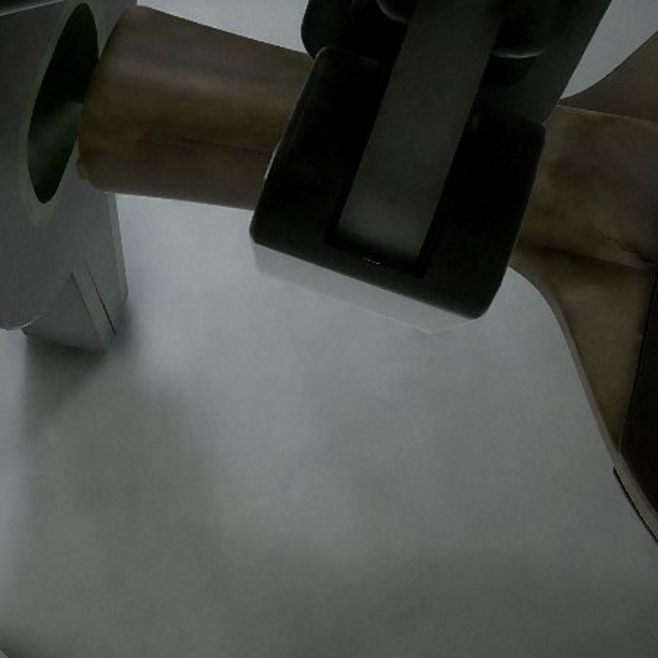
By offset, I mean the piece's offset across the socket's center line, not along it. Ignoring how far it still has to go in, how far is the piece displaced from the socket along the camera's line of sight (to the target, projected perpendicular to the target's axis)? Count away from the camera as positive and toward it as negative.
+4.3 mm
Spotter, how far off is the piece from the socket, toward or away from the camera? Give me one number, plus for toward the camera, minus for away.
-4.3 mm
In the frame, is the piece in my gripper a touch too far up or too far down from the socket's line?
up
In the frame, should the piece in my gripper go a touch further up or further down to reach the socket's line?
down
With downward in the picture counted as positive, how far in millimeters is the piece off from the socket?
-3.1 mm
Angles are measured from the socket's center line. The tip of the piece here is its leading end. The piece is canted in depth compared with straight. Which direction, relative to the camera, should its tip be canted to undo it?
Toward the camera
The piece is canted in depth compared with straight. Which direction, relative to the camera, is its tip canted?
Away from the camera
